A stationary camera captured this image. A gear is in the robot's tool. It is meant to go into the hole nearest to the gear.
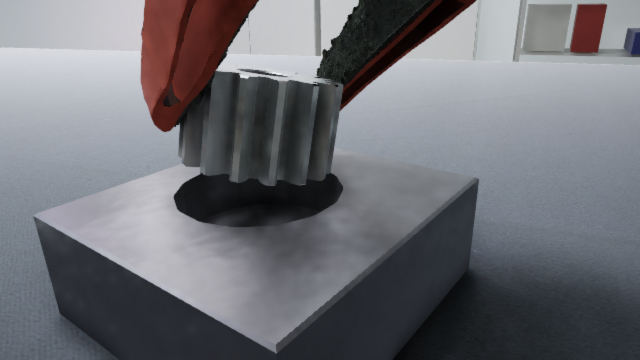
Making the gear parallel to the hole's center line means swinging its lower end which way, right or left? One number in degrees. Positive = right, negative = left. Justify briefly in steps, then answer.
Lower end at [256, 163]
20 mm back along its center line: [263, 92]
If it were straight, that would be at [251, 92]
The difference has a component of 12.6 px right
At about 3.74 px/mm, that's 12.6 / 3.74 = 3.4 mm
Its upper end leans asin(3.4 / 20) = 10° that way, so its lower end points left
Answer: 10
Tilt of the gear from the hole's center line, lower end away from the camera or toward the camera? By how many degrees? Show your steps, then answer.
If it were straight, the gear would be seen about 71° from end-on
It's seen about 75° from end-on
Its upper end leans 75 - 71 = 4° away from the camera, so its lower end points toward the camera
Answer: toward, 4 degrees
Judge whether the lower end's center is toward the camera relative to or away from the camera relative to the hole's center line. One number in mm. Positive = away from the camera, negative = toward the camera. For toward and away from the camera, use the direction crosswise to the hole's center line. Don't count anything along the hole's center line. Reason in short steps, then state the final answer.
Lower end at [256, 163], hole at [259, 188]
Gap along the axis ≈ 5.9 mm
Pushed straight in, it lands at [257, 182]
Its miss has a component of 6.5 px away from the camera
Scale that way ≈ 1.33 px/mm
Offset = 6.5 / 1.33 = 4.9 mm
Answer: 4.9
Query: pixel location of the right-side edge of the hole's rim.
[341, 182]
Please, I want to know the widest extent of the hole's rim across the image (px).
168 px
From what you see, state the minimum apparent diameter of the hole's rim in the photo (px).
65 px
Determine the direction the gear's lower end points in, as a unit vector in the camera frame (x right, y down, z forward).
[-0.14, 0.95, 0.27]
